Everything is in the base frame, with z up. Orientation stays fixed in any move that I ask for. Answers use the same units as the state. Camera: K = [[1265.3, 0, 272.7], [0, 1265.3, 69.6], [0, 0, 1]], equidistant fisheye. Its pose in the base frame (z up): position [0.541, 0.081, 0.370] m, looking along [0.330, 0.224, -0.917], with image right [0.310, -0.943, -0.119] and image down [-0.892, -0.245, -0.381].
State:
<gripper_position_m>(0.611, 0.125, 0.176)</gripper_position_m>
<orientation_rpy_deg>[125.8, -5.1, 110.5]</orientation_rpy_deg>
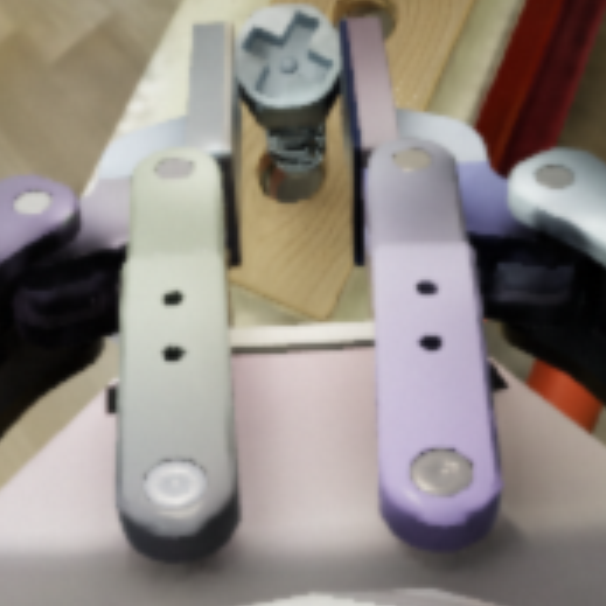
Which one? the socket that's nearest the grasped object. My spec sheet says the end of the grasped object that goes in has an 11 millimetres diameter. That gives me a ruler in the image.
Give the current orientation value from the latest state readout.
[125.8, -5.1, 110.5]
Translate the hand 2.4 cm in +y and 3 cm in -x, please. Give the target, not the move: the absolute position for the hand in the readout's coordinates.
(0.581, 0.149, 0.176)
